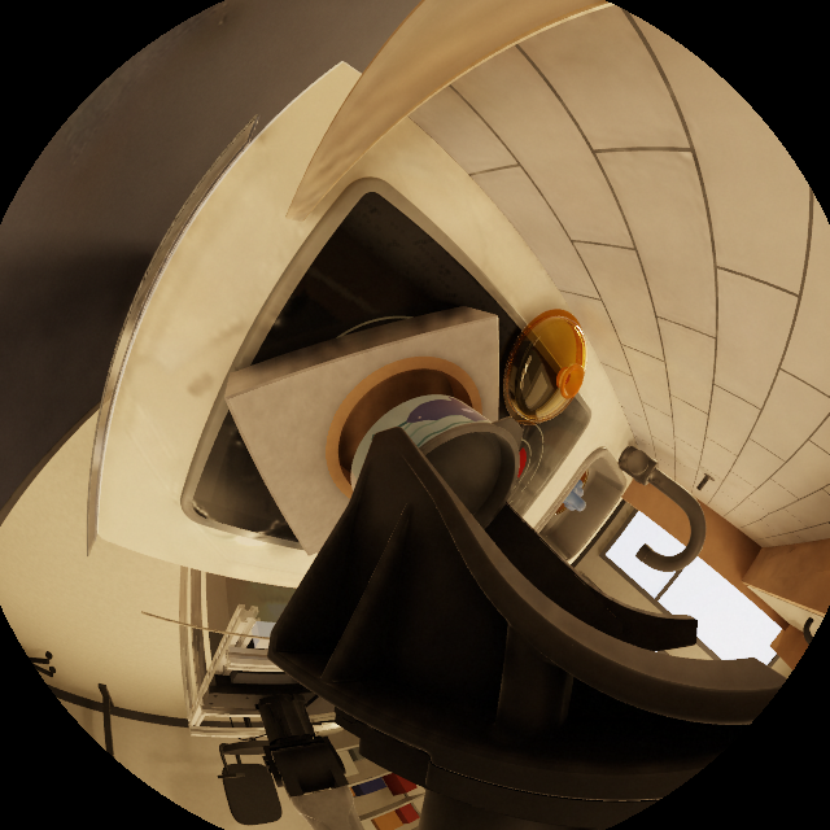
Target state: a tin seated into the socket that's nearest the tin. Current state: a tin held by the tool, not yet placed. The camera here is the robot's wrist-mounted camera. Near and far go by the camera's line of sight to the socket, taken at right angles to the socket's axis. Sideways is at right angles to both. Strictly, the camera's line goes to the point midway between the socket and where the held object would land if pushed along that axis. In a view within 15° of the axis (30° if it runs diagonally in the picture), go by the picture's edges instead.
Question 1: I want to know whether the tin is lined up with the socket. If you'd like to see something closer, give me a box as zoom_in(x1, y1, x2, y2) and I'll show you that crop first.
zoom_in(250, 320, 510, 580)
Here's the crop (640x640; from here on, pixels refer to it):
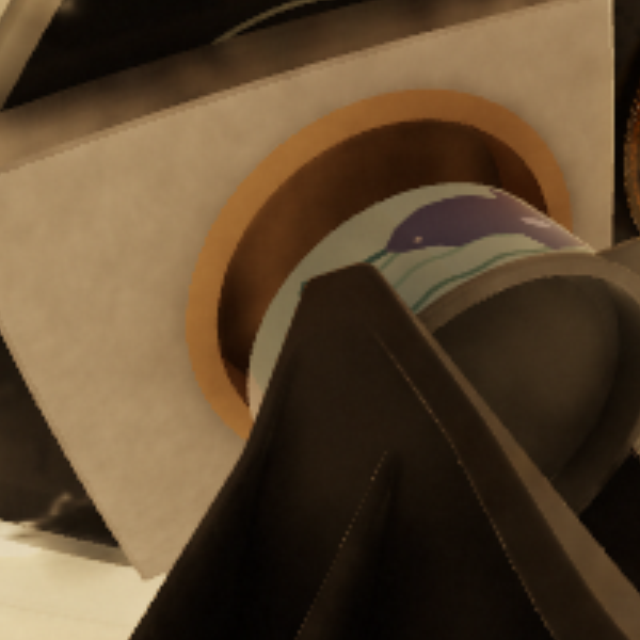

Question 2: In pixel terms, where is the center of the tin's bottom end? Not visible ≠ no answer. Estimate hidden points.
(420, 351)

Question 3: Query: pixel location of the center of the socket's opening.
(398, 298)

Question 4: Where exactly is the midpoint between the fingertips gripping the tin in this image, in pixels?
(476, 356)

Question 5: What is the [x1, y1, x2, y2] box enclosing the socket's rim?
[217, 119, 550, 444]

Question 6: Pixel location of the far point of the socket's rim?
(477, 388)

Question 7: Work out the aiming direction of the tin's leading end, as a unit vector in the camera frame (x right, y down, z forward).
[-0.47, -0.42, 0.78]

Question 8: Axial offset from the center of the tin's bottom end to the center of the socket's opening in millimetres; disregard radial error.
8.4 mm

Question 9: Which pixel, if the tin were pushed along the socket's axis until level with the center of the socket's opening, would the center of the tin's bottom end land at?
(399, 327)

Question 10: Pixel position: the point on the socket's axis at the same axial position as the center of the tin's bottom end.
(420, 321)

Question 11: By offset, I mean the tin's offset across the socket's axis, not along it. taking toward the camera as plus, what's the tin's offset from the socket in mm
-5.6 mm

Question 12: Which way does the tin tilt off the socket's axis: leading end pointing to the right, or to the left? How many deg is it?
Left, 1°

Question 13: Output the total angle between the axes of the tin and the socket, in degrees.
1°
